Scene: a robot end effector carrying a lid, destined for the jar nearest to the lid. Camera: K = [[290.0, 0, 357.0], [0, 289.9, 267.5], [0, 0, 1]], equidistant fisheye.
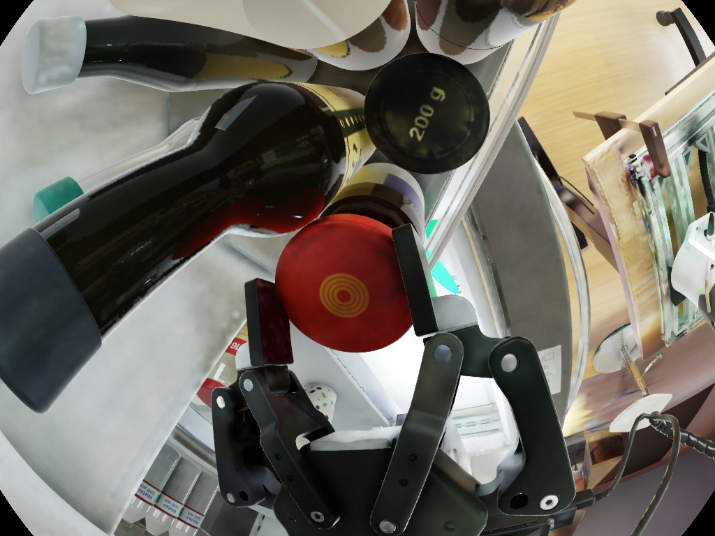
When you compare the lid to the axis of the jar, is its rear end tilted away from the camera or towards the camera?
towards

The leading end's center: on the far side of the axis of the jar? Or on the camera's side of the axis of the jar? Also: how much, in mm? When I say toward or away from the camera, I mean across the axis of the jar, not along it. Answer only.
5.6 mm to the camera's side

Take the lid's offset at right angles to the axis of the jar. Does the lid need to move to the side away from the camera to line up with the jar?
Yes
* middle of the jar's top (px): (362, 253)
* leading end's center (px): (349, 283)
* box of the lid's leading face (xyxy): [283, 213, 422, 340]
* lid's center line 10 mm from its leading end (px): (344, 295)
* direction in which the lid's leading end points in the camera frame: [0.19, -0.42, 0.89]
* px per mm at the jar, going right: 1.8
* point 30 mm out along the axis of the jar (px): (349, 283)
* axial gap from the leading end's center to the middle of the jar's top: 37.5 mm
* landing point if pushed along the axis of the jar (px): (366, 245)
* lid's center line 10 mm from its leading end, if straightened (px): (343, 297)
